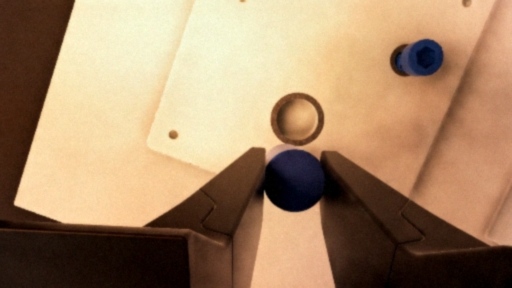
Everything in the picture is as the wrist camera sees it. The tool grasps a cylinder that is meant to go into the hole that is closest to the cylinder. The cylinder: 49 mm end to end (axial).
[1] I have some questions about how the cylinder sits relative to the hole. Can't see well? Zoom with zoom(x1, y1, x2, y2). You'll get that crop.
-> zoom(180, 60, 390, 270)
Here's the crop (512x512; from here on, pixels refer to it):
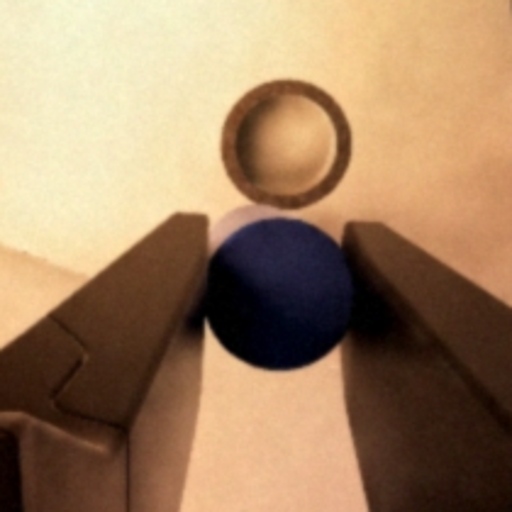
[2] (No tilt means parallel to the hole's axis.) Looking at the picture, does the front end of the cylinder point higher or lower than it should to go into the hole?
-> lower
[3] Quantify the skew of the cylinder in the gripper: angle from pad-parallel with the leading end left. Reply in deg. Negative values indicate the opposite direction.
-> -0.1
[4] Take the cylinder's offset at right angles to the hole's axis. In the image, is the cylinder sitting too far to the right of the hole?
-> No
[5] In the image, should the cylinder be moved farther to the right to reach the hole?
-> Yes
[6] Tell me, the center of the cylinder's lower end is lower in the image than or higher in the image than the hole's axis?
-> lower
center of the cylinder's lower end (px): (256, 255)
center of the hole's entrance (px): (286, 145)
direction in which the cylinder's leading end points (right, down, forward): [0.02, -0.03, 1.00]
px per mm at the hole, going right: 6.0
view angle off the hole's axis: 7.1°
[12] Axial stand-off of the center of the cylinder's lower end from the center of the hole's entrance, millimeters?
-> Can't tell exactly when looking along the axis: about 12 to 29 mm. A look from the side would settle it.
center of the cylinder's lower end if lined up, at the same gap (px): (295, 153)
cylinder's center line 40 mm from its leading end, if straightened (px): (279, 323)
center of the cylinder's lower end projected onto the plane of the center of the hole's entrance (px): (250, 238)
